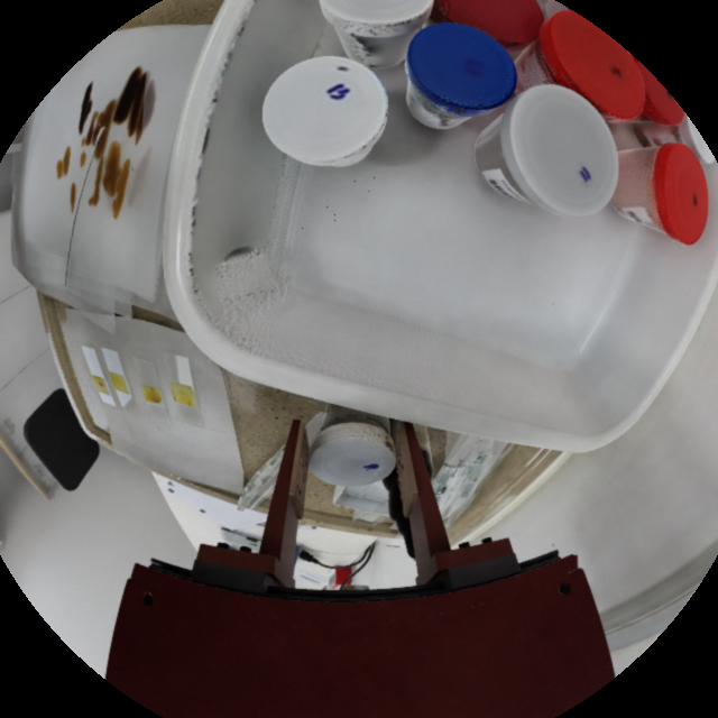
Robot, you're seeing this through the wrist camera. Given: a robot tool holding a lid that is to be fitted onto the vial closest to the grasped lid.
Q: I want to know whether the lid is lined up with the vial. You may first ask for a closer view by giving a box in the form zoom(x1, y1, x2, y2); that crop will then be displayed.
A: zoom(290, 380, 430, 520)
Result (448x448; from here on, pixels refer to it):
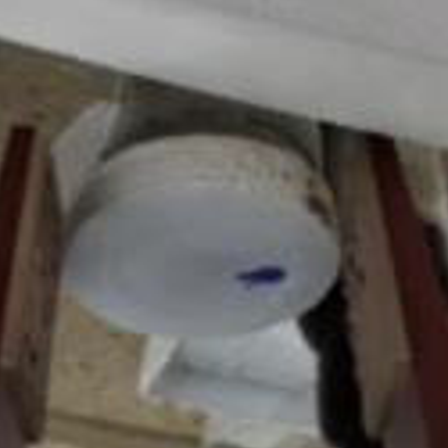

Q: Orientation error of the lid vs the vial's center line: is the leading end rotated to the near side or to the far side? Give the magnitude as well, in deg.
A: 2° to the near side

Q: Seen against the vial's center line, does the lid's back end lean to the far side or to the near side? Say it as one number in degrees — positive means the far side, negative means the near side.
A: 2

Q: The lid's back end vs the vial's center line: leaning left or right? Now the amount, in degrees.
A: 5° right

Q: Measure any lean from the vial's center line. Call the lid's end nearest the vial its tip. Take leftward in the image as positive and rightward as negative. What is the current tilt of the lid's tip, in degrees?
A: 5°

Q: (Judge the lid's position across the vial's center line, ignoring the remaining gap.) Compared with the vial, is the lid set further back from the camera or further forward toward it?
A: Further forward

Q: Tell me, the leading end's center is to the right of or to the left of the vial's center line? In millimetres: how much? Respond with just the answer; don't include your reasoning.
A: 1 mm left
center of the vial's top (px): [208, 194]
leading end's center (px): [200, 224]
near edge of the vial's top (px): [215, 111]
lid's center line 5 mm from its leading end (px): [200, 249]
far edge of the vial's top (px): [201, 263]
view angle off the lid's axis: 52°
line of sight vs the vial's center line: 49°
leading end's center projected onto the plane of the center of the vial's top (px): [204, 179]
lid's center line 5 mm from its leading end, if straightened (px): [197, 248]
